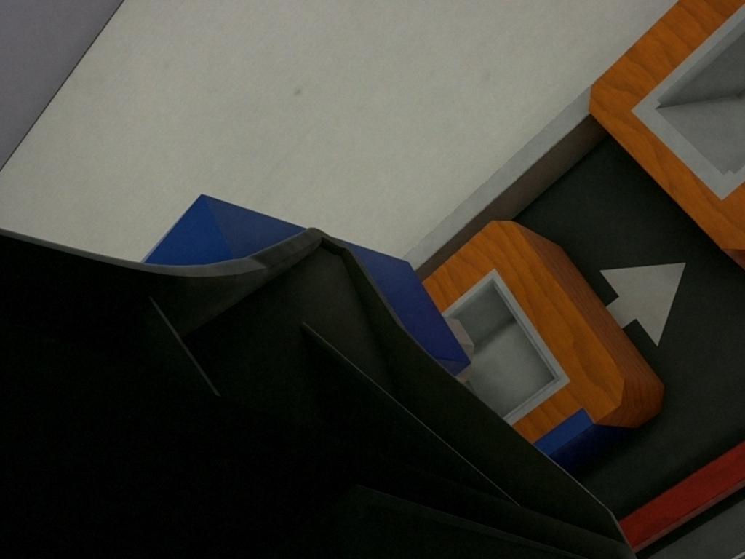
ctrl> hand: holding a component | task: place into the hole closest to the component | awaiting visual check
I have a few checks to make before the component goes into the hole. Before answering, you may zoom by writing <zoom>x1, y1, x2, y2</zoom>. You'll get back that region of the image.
<zoom>320, 210, 590, 480</zoom>
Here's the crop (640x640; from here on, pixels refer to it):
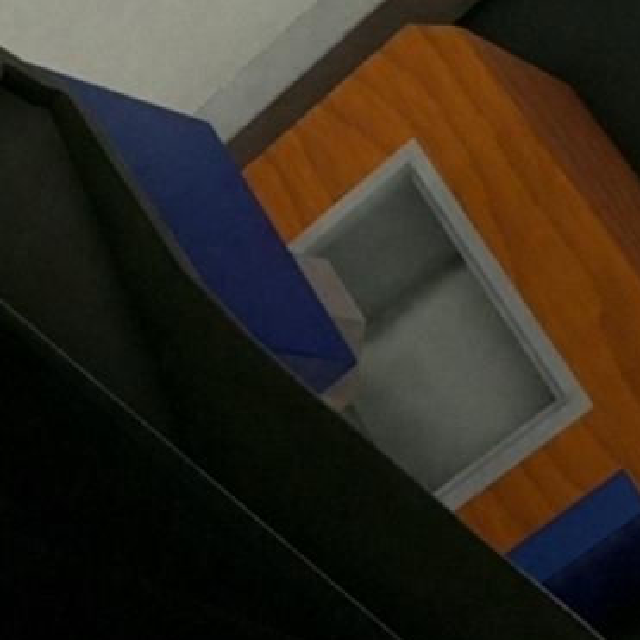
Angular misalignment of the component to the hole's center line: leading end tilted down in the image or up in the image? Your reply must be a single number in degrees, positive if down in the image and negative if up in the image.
-1
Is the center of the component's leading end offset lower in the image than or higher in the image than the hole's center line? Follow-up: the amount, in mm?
0.1 mm higher
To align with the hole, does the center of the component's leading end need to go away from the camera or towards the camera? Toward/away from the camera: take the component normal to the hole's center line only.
Towards
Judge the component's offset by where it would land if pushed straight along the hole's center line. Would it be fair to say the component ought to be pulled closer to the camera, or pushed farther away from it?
pulled
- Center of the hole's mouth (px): [374, 366]
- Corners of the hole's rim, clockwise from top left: [208, 336], [408, 166], [564, 400], [339, 570]
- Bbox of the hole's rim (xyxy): [208, 166, 564, 570]
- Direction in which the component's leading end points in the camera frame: [0.58, 0.16, 0.80]
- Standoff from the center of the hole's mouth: 16.5 mm
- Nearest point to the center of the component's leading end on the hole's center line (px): [300, 351]
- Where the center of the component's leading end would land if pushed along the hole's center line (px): [356, 361]
